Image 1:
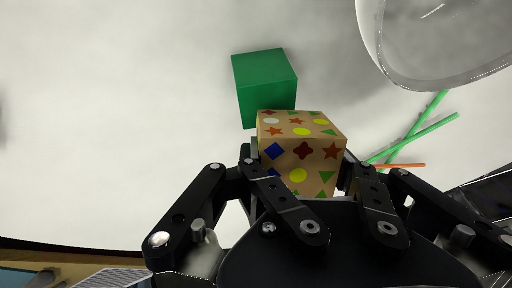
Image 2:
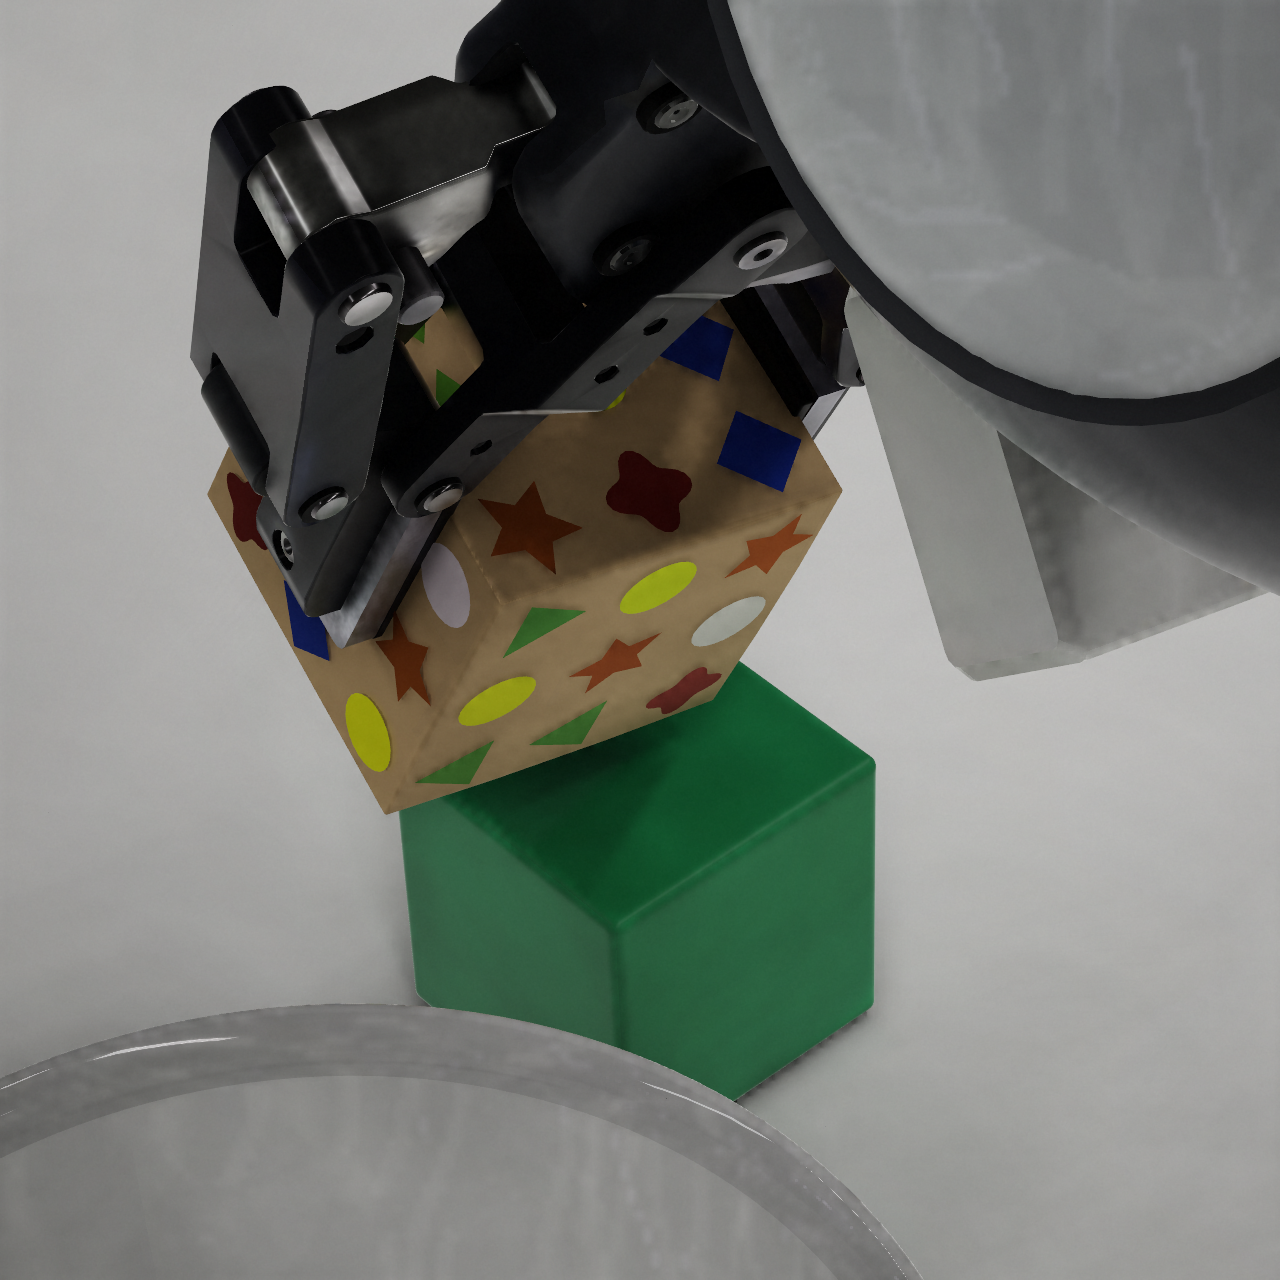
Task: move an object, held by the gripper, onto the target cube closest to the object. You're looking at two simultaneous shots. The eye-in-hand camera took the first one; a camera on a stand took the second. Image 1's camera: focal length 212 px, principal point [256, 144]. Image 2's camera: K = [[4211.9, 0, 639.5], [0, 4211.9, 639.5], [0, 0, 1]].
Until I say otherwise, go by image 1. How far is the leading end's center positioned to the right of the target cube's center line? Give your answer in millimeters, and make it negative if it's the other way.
6.3
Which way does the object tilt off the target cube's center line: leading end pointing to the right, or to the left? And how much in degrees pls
1 degree right
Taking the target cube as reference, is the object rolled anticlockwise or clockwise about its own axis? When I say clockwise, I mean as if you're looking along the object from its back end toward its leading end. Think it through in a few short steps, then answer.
Across its leading end, its midline runs from [255, 137] to [316, 139]
Matched to the target cube, that would run from [256, 141] to [316, 135]
So it's rolled about 9° clockwise
Answer: Clockwise
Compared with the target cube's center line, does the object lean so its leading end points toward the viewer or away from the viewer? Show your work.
If it were straight, the object would be seen about 52° from end-on
It's seen about 27° from end-on
Its back end leans 52 - 27 = 25° toward the viewer, so its leading end points away from the viewer
Answer: Away
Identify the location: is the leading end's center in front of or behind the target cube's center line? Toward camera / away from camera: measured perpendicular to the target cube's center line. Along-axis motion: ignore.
Behind
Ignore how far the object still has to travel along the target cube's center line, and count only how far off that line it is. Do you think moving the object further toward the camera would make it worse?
No
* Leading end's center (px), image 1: [286, 138]
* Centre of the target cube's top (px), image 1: [268, 106]
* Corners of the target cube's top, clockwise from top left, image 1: [235, 87], [298, 77], [294, 122], [243, 130]
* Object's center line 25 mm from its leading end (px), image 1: [291, 152]
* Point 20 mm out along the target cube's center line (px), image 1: [273, 123]
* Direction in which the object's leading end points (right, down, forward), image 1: [-0.02, -0.46, 0.89]
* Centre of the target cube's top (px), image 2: [632, 752]
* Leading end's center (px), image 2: [458, 606]
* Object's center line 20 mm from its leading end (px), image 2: [500, 527]
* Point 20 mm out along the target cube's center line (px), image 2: [628, 645]
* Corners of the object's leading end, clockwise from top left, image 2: [204, 502], [528, 408], [709, 709], [382, 821]
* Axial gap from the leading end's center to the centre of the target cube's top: 19.7 mm
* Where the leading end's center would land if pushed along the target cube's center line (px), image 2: [467, 711]
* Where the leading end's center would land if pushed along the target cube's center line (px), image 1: [280, 122]
